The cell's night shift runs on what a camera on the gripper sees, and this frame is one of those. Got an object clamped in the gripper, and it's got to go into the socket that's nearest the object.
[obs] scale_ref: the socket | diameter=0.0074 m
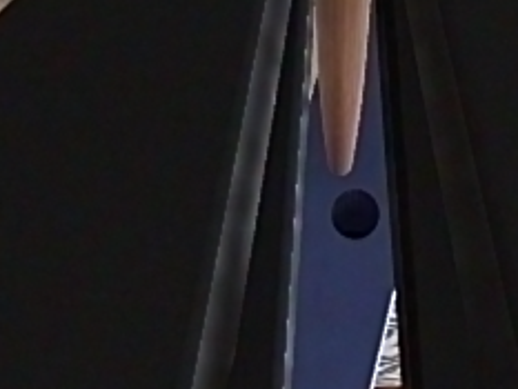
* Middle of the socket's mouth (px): (355, 214)
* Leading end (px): (340, 164)
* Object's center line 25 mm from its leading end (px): (340, 133)
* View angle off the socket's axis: 12 degrees
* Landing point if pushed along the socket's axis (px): (339, 172)
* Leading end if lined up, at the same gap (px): (355, 206)
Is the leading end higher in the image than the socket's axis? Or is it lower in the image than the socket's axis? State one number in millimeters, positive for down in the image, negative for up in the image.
-6.1
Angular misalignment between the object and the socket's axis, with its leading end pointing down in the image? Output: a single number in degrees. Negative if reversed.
-5
